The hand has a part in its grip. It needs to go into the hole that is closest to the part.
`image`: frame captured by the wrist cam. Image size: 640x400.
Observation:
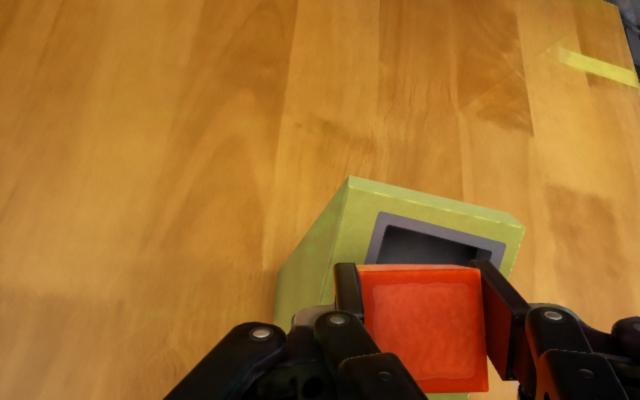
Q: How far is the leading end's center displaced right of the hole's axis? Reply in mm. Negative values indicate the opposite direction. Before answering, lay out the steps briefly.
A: Leading end at (405, 317), hole at (425, 287)
Gap along the axis ≈ 16.6 mm
Pushed straight in, it lands at (401, 297)
Its miss has a component of 25.9 px left
Scale that way ≈ 2.61 px/mm
Offset = 25.9 / 2.61 = 9.9 mm
Answer: -9.9
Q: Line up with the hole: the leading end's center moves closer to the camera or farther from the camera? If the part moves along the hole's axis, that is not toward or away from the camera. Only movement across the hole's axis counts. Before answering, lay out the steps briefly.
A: Leading end at (405, 317), hole at (425, 287)
Gap along the axis ≈ 16.6 mm
Pushed straight in, it lands at (401, 297)
Its miss has a component of 4.1 px farther from the camera
Scale that way ≈ 2.42 px/mm
Offset = 4.1 / 2.42 = 1.7 mm
Answer: closer
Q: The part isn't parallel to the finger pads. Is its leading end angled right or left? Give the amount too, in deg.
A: 0°
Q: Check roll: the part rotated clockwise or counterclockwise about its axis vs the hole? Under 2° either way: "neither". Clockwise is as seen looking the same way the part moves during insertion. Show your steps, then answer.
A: Across its leading end, its midline runs from (403, 263) to (407, 371)
Matched to the hole, that would run from (416, 265) to (393, 370)
So it's rolled about 15° counterclockwise
Answer: counterclockwise
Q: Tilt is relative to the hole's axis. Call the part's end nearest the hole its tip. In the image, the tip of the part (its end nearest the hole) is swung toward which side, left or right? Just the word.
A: left
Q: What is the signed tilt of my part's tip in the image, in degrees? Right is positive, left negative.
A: -10°
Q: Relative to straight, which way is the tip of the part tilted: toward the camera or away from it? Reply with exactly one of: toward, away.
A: away
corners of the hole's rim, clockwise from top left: (386, 224), (494, 249), (461, 348), (359, 323)
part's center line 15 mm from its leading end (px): (414, 323)
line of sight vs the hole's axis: 24°
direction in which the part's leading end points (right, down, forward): [-0.02, 0.09, 1.00]
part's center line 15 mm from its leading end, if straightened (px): (409, 337)
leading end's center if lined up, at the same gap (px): (431, 306)
